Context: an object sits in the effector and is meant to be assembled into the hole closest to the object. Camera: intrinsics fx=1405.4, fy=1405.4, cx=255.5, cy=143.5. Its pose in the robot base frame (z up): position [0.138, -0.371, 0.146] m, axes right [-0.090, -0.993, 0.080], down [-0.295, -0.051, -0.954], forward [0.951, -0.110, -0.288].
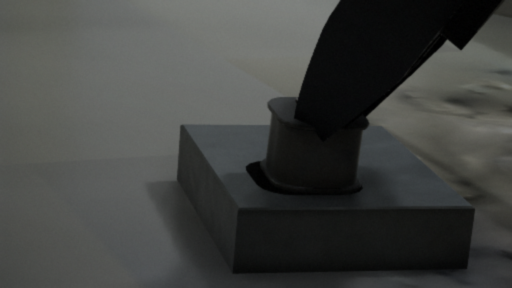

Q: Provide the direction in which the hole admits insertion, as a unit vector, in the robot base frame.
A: [0.00, 0.00, -1.00]

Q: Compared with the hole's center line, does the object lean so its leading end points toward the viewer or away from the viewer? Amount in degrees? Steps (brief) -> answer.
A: Leading end at x=309, y=176
10 mm back along its center line: x=313, y=144
If it were straight, that would be at x=312, y=143
The difference has a component of 0.4 px toward the viewer
At about 0.98 px/mm, that's 0.4 / 0.98 = 0.4 mm
Its rear end leans asin(0.4 / 10) = 2° that way, so its leading end points away from the viewer
Final answer: 2° away

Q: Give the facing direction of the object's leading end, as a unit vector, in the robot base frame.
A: [0.04, 0.02, -1.00]

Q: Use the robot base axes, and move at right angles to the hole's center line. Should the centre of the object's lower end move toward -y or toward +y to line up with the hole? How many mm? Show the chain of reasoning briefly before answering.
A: Move to the right ≈ -1.8 mm, along [-0.15, -0.99, 0.00]
Move away from the viewer ≈ 2.4 mm, along [0.99, -0.15, 0.00]
y: -1.8 × -0.99 + 2.4 × -0.15 = 1.4 mm
Final answer: 1.4 mm +y

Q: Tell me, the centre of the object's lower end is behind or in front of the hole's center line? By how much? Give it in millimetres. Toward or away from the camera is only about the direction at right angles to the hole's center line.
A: 2.4 mm in front

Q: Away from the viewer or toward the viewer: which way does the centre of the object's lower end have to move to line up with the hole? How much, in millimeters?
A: 2.4 mm away

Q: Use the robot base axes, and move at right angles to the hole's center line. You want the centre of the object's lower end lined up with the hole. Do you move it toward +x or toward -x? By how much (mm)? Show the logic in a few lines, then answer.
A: Move to the right ≈ -1.8 mm, along [-0.15, -0.99, 0.00]
Move away from the viewer ≈ 2.4 mm, along [0.99, -0.15, 0.00]
x: -1.8 × -0.15 + 2.4 × 0.99 = 2.6 mm
Final answer: 2.6 mm +x

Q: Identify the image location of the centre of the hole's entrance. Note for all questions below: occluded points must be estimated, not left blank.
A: x=303, y=177

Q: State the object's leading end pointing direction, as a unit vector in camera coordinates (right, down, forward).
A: [-0.11, 0.94, 0.32]

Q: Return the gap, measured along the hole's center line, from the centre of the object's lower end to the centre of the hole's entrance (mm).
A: 1.2

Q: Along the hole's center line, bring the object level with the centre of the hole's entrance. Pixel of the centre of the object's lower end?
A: x=309, y=180

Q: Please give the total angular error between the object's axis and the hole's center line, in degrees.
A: 3
